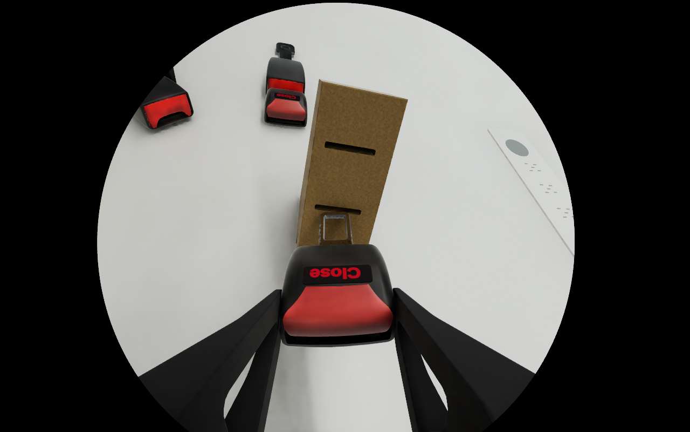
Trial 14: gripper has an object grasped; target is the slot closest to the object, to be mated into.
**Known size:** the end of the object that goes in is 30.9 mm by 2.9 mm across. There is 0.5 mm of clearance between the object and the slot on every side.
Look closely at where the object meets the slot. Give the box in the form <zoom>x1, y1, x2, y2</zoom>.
<zoom>230, 150, 440, 360</zoom>
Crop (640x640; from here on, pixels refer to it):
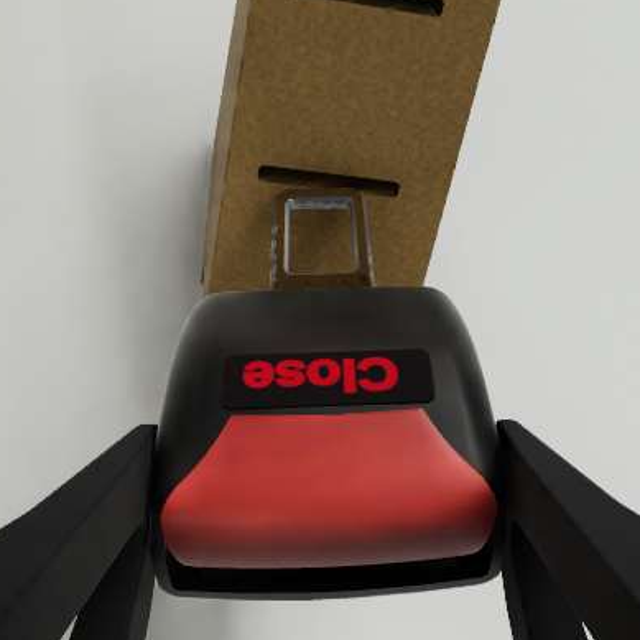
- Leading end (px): (319, 191)

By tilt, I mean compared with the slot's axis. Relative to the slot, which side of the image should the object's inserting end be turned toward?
Left

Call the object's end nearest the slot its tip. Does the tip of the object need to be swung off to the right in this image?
No.
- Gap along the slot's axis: 3 mm
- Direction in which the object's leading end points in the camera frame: [-0.05, -0.60, 0.80]

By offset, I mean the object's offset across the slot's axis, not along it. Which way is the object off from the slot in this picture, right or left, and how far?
Left, 3 mm

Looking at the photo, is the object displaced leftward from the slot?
Yes

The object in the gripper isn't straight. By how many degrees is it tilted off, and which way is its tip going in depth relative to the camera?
8.7°, tip toward the camera

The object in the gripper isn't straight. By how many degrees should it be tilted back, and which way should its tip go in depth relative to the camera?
8.7°, tip away from the camera
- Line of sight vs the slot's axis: 26.6°
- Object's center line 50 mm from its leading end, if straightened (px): (344, 324)
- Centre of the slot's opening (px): (329, 181)
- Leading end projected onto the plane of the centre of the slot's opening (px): (318, 186)

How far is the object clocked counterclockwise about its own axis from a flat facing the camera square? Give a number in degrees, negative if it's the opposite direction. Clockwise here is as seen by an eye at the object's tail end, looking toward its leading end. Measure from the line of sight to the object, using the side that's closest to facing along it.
-0.5

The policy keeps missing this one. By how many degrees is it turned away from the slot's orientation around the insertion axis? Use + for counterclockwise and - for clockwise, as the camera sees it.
11.7°

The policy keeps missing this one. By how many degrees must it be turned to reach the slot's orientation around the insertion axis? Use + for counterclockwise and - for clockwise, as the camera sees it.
-11.7°
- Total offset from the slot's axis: 3 mm
